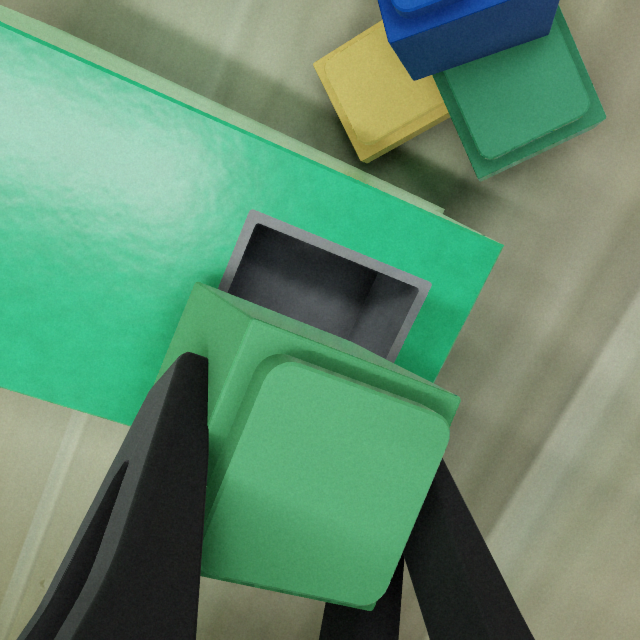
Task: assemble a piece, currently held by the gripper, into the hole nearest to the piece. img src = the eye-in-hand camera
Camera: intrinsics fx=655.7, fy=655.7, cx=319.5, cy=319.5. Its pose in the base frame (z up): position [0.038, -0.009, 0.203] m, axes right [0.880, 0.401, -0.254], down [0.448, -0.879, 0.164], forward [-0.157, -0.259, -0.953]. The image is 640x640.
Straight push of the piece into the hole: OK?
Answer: No. Tilt the piece's rear end 13° left and 6° away from the camera, pivoting on its leading end. Turn it 2° counterclockwise, as seen from its rear end. Shift the piece 0.0133 m right and 0.0060 m toward the camera. Then slide it straight in.

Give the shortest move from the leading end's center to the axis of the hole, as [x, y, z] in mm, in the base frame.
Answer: [6.7, 12.5, -3.5]

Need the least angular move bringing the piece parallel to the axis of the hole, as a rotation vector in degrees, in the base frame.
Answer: [11, -7, -5]

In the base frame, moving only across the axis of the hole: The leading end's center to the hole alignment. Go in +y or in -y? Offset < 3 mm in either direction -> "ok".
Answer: +y

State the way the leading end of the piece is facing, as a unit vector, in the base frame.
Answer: [-0.53, -0.23, -0.82]

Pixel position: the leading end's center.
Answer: (243, 393)

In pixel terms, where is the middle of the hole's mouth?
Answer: (305, 337)

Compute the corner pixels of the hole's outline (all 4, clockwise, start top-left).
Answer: (256, 222), (420, 288), (347, 437), (189, 385)

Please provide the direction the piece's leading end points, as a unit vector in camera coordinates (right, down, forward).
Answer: [-0.35, -0.17, 0.92]

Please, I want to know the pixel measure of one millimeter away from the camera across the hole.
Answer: 5.0

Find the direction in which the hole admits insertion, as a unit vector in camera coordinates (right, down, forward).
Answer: [-0.16, -0.32, 0.94]

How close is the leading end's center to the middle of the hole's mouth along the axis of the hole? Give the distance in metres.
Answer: 0.0050 m

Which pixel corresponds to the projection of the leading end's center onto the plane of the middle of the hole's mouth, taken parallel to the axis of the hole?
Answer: (242, 382)
